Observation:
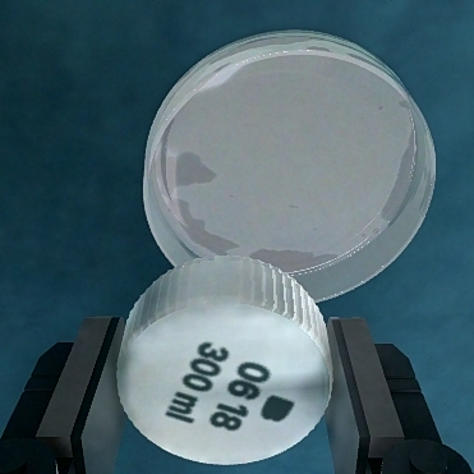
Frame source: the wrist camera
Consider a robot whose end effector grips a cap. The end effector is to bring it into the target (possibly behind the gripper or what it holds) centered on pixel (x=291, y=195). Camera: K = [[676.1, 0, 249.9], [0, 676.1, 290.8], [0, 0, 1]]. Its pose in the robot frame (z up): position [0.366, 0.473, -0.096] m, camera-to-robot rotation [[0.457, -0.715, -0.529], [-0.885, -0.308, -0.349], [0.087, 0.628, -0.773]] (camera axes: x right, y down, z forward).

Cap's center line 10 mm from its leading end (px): (225, 367)
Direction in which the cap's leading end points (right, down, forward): [-0.01, -0.54, 0.84]
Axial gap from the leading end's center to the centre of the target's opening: 16 mm
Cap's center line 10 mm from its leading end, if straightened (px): (229, 371)
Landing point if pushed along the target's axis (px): (222, 287)
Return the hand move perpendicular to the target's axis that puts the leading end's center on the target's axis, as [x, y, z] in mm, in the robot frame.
[27.1, -2.5, 0.0]
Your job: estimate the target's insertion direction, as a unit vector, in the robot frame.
[0.00, 0.00, -1.00]
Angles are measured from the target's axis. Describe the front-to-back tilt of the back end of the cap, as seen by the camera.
Leaning toward the camera
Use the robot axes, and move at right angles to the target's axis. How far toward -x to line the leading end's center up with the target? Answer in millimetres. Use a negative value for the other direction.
-27
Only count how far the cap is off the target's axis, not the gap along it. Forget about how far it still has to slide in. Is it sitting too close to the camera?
No
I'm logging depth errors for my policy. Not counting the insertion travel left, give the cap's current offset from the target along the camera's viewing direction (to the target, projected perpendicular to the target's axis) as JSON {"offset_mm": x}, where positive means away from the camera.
{"offset_mm": 21}
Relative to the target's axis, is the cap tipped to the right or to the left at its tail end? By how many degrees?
3° left
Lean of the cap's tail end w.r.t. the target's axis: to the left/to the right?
Left
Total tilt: 8°
